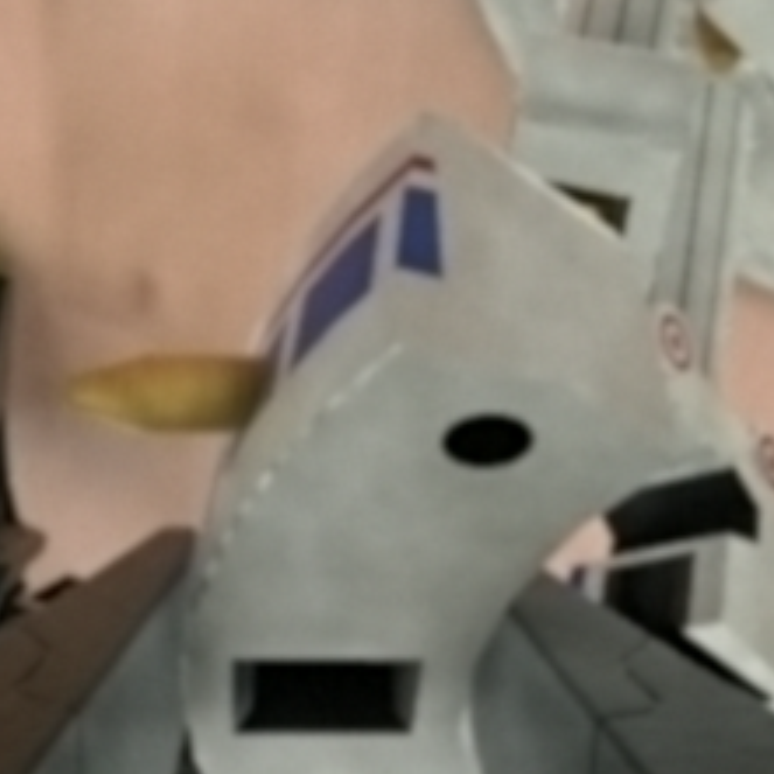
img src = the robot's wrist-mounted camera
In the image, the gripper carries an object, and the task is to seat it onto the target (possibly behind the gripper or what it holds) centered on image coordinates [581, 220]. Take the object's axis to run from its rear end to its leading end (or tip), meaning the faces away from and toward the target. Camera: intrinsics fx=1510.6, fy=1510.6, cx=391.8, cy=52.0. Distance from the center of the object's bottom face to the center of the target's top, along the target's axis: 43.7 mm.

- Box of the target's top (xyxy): [487, 113, 686, 318]
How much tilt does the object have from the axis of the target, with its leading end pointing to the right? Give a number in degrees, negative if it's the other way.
-15
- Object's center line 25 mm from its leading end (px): (406, 679)
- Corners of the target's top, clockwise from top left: (509, 113), (686, 148), (647, 318), (487, 284)
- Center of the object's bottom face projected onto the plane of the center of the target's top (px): (474, 205)
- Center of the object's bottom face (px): (399, 469)
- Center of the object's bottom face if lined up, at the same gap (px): (525, 491)
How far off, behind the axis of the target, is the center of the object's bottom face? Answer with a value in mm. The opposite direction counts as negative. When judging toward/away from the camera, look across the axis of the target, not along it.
2.2
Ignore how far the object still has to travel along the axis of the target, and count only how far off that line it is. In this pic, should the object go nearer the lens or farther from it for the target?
Nearer
